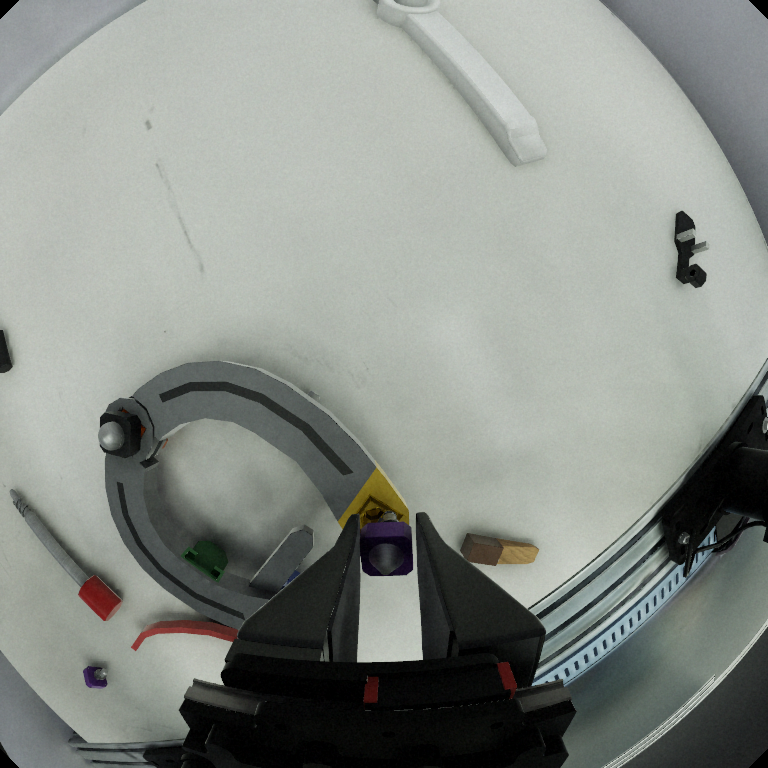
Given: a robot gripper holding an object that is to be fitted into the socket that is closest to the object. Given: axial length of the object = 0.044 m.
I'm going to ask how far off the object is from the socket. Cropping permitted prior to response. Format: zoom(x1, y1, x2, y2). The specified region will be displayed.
zoom(340, 450, 440, 550)
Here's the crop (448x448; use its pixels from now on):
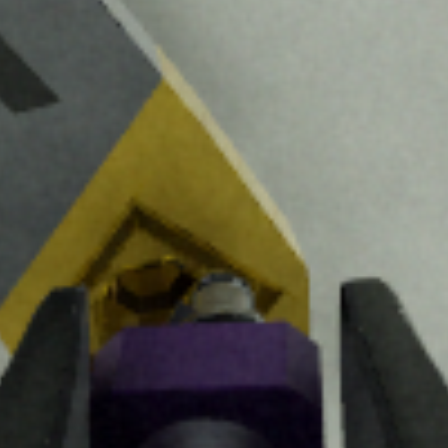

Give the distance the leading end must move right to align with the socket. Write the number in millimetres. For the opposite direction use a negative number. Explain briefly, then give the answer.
Leading end at [222, 288], socket at [155, 316]
Gap along the axis ≈ 3.2 mm
Pushed straight in, it lands at [219, 277]
Its miss has a component of 70.4 px right
Scale that way ≈ 9.11 px/mm
Offset = 70.4 / 9.11 = 7.7 mm
Answer: -7.7

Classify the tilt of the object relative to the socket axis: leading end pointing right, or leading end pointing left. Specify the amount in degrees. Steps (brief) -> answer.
Leading end at [222, 288]
20 mm back along its center line: [214, 393]
If it were straight, that would be at [243, 365]
The difference has a component of 34.7 px left
At about 10.35 px/mm, that's 34.7 / 10.35 = 3.4 mm
Its rear end leans asin(3.4 / 20) = 10° that way, so its leading end points right
Answer: 10° right

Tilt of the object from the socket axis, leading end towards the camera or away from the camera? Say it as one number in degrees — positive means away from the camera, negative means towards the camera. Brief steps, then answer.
Leading end at [222, 288]
20 mm back along its center line: [214, 393]
If it were straight, that would be at [243, 365]
The difference has a component of 23.0 px away from the camera
At about 9.02 px/mm, that's 23.0 / 9.02 = 2.5 mm
Its rear end leans asin(2.5 / 20) = 7° that way, so its leading end points towards the camera
Answer: -7

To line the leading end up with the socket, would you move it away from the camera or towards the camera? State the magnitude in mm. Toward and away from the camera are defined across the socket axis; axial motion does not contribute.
3.0 mm away

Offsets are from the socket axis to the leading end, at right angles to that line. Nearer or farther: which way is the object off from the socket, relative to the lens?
Nearer
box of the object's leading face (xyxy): [193, 263, 251, 312]
